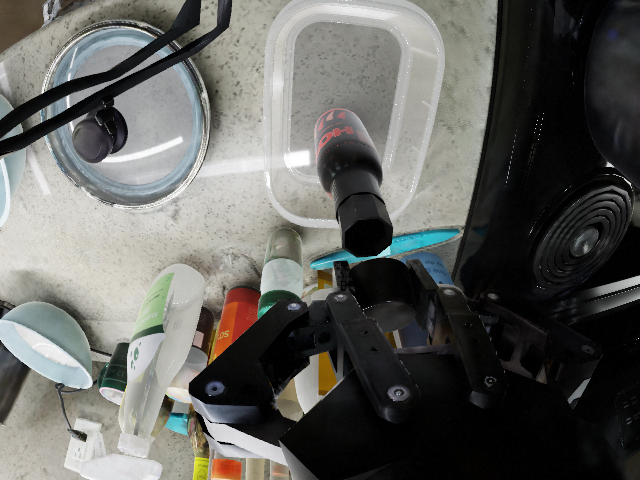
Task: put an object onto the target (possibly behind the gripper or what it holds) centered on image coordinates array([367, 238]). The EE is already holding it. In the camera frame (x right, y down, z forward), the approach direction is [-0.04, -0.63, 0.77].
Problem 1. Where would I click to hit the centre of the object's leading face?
(376, 277)
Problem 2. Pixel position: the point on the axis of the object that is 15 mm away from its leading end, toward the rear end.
(380, 301)
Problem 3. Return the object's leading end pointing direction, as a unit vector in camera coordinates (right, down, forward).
[-0.03, -0.73, 0.68]
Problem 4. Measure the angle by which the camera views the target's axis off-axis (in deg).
40
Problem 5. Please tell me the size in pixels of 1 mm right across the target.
1.9
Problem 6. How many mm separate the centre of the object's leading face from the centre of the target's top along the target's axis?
15 mm
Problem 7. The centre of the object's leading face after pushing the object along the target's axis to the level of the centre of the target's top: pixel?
(372, 258)
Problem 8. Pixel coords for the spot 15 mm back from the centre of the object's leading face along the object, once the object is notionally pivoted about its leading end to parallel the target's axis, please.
(381, 299)
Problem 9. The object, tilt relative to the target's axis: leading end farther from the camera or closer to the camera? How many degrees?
7° closer
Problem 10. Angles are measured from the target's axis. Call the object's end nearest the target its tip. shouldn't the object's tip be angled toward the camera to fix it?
no
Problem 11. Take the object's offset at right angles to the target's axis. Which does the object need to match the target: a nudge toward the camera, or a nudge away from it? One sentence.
It needs a nudge toward the camera.
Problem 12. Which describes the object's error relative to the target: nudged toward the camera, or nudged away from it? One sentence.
It's nudged away from the camera.
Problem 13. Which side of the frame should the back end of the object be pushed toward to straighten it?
Right
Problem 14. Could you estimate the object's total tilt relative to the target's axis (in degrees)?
8
